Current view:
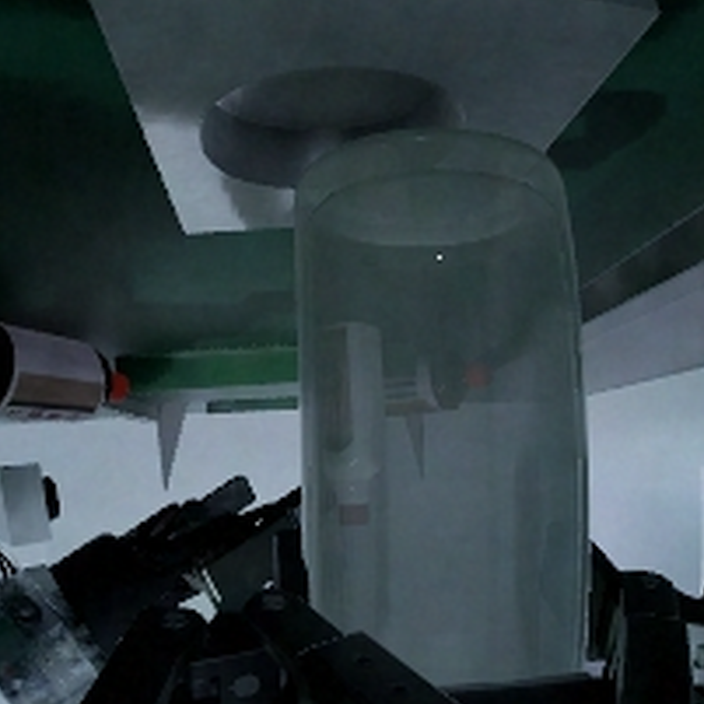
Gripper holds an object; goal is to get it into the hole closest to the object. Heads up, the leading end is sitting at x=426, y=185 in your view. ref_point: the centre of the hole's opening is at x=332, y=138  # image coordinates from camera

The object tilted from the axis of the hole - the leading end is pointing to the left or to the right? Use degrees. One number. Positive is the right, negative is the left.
1
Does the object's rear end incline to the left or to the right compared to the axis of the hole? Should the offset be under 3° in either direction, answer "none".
none
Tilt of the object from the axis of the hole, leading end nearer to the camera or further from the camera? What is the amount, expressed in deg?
0°
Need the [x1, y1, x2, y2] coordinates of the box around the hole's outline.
[199, 67, 465, 189]
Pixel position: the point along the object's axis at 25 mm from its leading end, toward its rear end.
x=434, y=281
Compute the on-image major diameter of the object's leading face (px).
259
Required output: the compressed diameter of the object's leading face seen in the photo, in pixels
104
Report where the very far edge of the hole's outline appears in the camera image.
x=344, y=189
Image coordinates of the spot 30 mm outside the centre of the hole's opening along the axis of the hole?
x=340, y=247
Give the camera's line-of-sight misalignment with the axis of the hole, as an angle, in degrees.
62
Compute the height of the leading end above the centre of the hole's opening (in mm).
15
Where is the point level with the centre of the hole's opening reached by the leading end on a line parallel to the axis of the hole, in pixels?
x=420, y=133
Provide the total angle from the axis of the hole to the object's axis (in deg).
1
